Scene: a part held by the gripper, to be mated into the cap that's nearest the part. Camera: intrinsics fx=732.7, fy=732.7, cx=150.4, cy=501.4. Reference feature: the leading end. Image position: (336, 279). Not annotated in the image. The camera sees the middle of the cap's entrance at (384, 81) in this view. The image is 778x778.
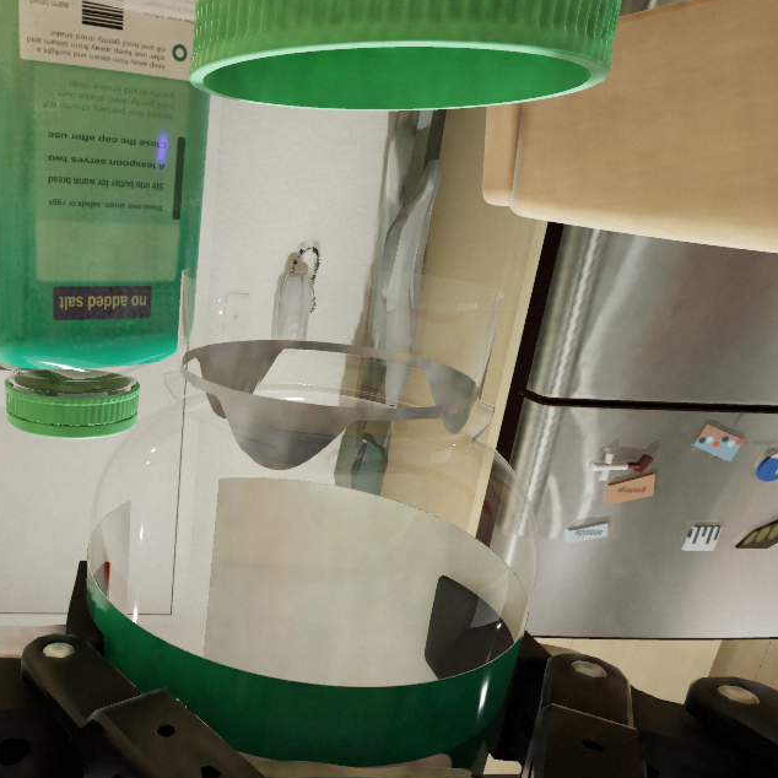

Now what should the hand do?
Shift the part 3.1 mm to the right and 3.9 mm away from the viewer. Then slide it straight in.
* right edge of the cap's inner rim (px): (585, 83)
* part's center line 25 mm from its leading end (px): (316, 426)
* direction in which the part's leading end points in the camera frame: [0.04, -0.92, -0.40]
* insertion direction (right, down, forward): [0.04, -0.93, -0.38]
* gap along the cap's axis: 28.9 mm
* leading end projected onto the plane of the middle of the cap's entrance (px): (363, 76)
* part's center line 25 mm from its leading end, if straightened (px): (316, 427)
